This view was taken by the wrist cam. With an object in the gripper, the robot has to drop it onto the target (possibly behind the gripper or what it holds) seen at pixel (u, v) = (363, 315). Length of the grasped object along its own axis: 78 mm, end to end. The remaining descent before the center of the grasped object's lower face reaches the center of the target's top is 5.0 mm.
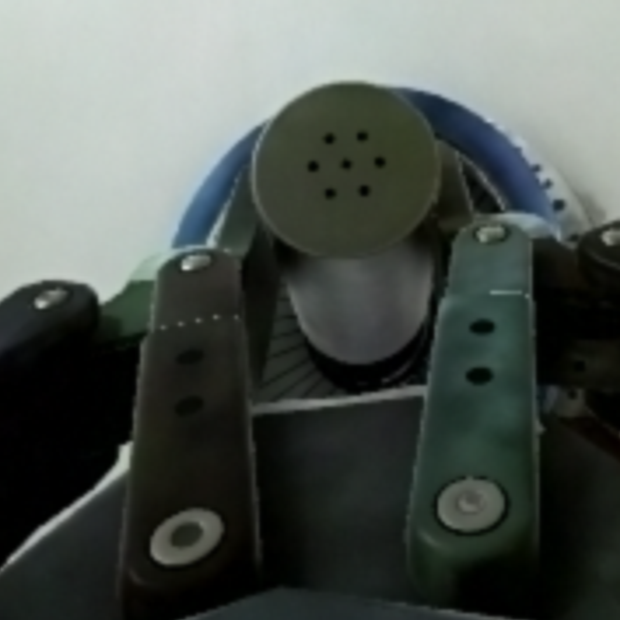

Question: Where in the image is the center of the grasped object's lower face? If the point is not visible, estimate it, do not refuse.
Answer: [362, 291]
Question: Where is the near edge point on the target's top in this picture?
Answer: [419, 342]
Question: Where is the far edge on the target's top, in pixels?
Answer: [309, 290]
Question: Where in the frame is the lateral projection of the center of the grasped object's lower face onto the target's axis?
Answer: [358, 313]
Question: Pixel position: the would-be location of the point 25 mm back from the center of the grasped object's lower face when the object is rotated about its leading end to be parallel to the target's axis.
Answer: [333, 276]
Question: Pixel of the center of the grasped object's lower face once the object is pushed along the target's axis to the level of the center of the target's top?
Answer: [367, 294]
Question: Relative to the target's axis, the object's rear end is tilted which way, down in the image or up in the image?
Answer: up
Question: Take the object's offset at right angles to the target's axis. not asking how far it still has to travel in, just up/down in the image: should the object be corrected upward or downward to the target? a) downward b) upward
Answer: a
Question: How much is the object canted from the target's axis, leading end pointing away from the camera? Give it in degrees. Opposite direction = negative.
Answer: 8
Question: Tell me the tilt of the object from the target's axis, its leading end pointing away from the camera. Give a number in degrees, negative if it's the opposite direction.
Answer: 8
